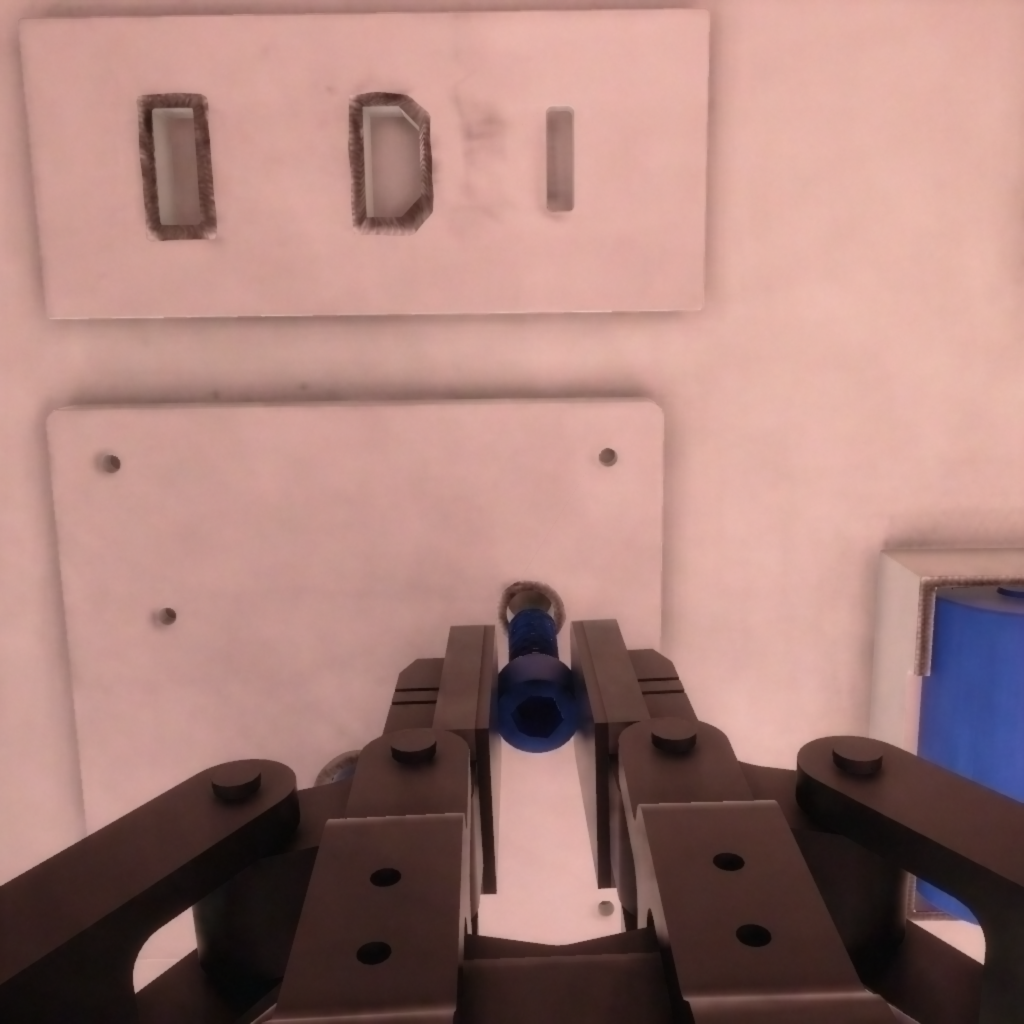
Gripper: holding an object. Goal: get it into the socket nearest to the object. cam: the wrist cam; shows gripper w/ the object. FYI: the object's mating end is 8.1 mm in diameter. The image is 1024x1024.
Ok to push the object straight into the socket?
Not yet. Tilt the object's back end 10° to the near side, pivoting on its leading end. Move the object 0.0020 m to the far side. Then push it straight in.
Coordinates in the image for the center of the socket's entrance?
(530, 613)
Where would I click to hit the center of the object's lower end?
(531, 628)
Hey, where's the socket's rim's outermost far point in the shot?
(531, 636)
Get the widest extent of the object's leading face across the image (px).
48 px
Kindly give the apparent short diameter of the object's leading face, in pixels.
42 px
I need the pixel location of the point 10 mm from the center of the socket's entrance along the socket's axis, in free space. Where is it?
(531, 629)
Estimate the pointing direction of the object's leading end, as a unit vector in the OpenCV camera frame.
[-0.01, -0.35, 0.93]
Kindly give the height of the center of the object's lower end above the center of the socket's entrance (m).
0.0157 m
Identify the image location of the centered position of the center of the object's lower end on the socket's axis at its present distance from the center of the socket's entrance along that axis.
(532, 639)
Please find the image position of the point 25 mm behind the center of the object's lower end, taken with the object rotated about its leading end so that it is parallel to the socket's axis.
(535, 680)
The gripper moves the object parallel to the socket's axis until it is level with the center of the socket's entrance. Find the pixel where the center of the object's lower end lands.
(530, 603)
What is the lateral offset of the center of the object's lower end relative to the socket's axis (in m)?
0.0020 m
